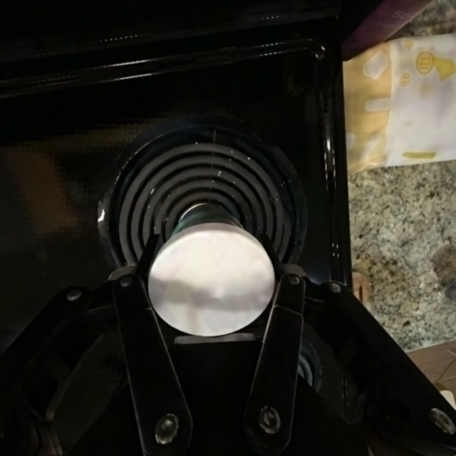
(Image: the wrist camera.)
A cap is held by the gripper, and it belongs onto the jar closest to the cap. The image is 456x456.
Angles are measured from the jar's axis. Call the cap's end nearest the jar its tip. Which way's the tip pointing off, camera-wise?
Toward the camera.
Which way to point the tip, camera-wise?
Away from the camera.
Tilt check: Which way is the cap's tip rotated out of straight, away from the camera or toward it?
The tip is rotated 8° toward the camera.
